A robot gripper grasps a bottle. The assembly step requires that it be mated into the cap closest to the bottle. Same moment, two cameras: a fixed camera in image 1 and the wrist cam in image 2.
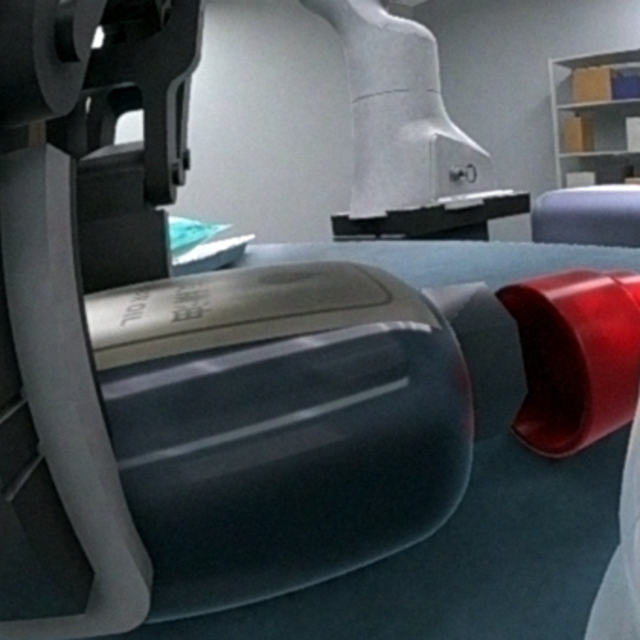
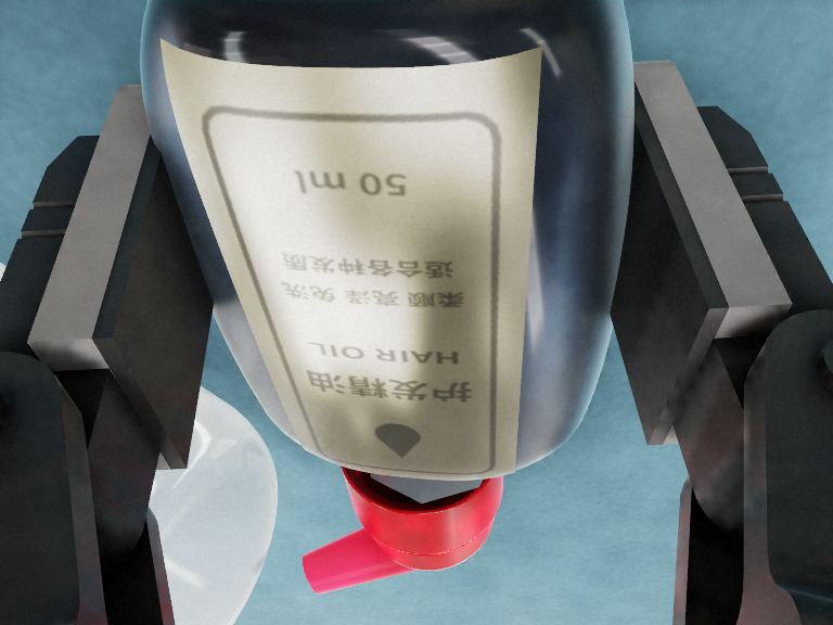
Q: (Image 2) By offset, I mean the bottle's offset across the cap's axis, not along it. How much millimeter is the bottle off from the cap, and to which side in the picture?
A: 2 mm to the right
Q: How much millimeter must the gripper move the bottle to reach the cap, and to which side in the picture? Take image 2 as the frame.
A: 2 mm to the left
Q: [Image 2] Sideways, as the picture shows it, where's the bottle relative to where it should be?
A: Too far right
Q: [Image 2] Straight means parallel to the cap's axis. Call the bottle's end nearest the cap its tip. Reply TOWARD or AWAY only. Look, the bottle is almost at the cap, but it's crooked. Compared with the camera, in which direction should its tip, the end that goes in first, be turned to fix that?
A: TOWARD
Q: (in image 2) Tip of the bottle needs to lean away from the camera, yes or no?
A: No
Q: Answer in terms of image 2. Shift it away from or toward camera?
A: Away
